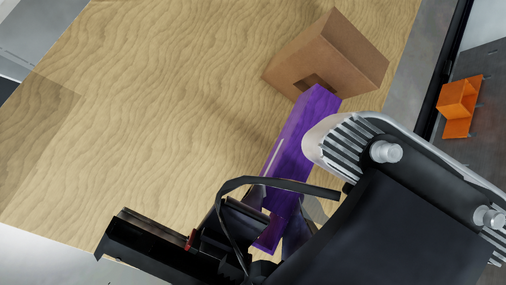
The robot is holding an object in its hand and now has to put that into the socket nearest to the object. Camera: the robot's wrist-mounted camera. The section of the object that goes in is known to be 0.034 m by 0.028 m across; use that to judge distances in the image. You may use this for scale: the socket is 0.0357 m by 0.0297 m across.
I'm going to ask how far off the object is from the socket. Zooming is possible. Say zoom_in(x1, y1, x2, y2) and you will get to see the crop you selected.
zoom_in(210, 40, 390, 220)
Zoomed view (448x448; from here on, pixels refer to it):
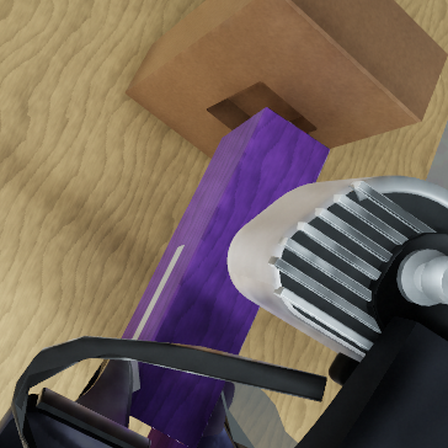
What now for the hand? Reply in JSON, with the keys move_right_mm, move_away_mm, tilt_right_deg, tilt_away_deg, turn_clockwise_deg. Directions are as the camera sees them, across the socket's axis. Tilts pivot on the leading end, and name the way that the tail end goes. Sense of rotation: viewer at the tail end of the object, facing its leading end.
{"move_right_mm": -8.7, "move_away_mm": 7.6, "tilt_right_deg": 0, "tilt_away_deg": -1, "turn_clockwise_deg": 9}
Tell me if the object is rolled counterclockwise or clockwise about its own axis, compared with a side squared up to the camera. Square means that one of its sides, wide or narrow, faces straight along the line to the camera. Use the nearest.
Clockwise
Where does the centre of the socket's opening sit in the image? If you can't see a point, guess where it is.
(259, 118)
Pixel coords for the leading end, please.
(273, 142)
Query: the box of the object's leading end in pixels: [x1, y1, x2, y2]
[222, 105, 332, 173]
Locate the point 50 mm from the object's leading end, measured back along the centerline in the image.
(218, 258)
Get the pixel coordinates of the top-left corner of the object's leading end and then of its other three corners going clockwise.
(222, 136), (267, 105), (332, 148), (279, 173)
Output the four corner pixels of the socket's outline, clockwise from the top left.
(205, 109), (261, 80), (318, 129), (257, 150)
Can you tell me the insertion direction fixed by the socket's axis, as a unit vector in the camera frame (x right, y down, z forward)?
[0.45, -0.86, 0.25]
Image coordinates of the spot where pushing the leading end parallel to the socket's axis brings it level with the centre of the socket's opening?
(285, 117)
